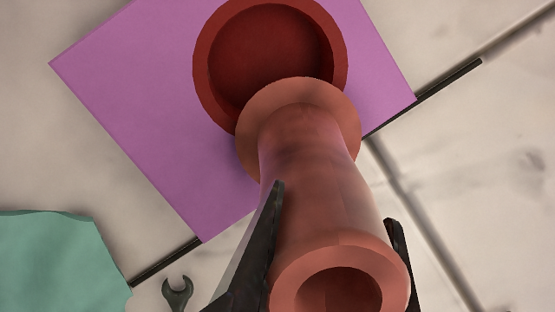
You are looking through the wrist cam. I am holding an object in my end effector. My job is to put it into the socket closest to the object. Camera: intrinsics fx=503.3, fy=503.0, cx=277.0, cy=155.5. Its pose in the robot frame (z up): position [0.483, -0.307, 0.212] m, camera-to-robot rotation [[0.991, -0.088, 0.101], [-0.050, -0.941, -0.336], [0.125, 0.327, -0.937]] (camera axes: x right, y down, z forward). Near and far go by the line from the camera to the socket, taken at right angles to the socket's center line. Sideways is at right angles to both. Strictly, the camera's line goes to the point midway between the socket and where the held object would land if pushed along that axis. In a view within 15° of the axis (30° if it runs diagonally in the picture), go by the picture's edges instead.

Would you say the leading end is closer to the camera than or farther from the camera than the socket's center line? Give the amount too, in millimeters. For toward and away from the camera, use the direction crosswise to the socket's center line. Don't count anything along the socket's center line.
farther, 22.6 mm
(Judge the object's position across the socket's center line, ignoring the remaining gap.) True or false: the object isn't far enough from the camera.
False
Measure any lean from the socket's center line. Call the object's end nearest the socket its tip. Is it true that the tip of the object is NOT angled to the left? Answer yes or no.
yes
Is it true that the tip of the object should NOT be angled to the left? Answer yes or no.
no
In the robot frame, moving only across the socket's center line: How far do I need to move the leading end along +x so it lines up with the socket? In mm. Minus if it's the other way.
-7.0
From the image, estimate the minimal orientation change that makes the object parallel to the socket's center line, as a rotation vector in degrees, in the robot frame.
[-4, 4, 0]
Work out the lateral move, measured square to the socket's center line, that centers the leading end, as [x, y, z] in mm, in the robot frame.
[-7.0, 21.9, 0.0]
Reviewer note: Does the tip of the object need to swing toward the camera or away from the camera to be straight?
The tip needs to swing 2° away from the camera.
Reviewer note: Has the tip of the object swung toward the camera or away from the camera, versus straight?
The tip has swung 2° toward the camera.
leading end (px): (297, 135)
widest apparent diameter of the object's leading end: 123 px
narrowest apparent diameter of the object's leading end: 114 px
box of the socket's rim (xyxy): [207, 3, 333, 131]
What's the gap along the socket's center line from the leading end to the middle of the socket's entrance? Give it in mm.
Can't tell exactly from nearly end-on: about 0 to 13 mm. A side view would help.
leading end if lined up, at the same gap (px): (274, 74)
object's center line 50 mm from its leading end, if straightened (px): (330, 193)
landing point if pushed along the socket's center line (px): (294, 129)
